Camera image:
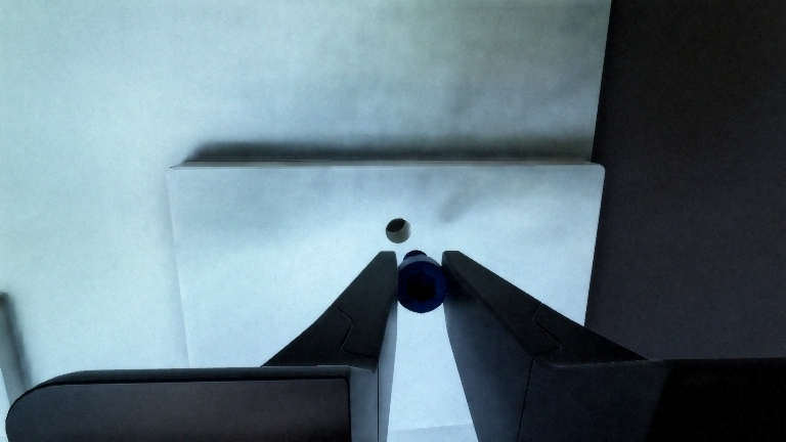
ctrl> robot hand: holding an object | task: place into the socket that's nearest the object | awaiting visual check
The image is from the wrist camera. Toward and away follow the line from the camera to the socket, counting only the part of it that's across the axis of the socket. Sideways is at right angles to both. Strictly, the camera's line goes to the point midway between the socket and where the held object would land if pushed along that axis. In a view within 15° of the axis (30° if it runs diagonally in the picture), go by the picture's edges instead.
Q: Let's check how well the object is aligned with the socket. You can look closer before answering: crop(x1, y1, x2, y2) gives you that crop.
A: crop(360, 180, 490, 310)
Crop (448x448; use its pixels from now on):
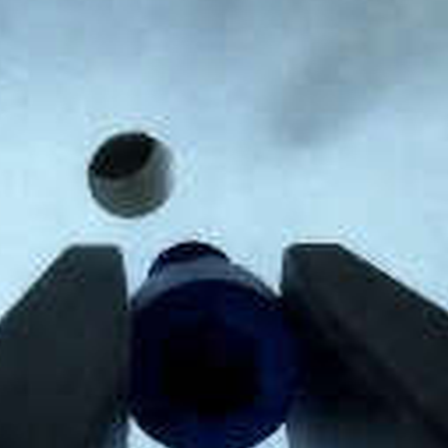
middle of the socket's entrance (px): [132, 175]
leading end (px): [191, 286]
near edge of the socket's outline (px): [113, 137]
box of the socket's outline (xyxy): [88, 132, 176, 217]
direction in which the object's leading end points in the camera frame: [0.01, -0.11, 0.99]
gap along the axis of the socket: 21 mm
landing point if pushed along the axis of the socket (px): [155, 216]
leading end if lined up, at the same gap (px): [165, 239]
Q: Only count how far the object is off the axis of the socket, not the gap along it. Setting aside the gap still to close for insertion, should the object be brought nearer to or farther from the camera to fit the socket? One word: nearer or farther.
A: nearer
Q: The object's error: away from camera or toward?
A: Away from the camera.
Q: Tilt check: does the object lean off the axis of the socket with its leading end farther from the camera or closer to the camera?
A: farther
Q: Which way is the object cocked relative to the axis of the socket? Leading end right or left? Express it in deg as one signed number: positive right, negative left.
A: 3
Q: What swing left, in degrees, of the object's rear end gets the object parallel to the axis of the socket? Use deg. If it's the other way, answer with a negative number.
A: -3
